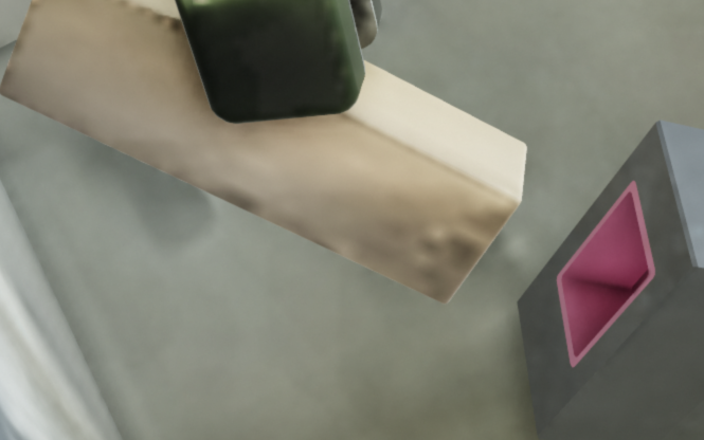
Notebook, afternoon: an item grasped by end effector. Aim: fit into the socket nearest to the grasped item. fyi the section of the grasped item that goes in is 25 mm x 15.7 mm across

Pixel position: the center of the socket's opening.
[602, 276]
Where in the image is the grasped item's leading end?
[487, 225]
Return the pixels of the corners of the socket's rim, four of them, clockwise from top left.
[630, 189], [650, 274], [575, 359], [560, 277]
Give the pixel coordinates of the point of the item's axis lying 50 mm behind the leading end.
[195, 84]
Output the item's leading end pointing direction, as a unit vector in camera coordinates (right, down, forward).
[0.88, 0.43, 0.23]
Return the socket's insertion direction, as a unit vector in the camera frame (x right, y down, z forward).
[0.91, 0.17, 0.37]
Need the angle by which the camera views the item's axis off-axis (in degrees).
76°
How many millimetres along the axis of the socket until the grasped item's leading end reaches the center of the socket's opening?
23.5 mm
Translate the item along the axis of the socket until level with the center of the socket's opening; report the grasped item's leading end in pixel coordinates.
[617, 248]
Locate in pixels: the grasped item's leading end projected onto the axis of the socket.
[474, 254]
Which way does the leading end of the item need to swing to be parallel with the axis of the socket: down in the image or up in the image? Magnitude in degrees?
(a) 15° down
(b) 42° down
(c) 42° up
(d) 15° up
d
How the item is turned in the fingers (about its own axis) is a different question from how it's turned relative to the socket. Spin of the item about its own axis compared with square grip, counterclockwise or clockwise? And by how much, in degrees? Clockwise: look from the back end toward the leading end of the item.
Counterclockwise, 2°
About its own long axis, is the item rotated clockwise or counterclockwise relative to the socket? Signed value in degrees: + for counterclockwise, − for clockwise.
9
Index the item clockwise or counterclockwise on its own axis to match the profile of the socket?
Clockwise
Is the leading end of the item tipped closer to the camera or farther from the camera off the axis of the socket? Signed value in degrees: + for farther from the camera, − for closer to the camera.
-8
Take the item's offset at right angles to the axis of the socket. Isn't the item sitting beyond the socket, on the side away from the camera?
No
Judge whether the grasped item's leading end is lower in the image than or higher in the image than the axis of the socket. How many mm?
Higher, 4.9 mm
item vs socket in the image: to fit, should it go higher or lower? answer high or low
low
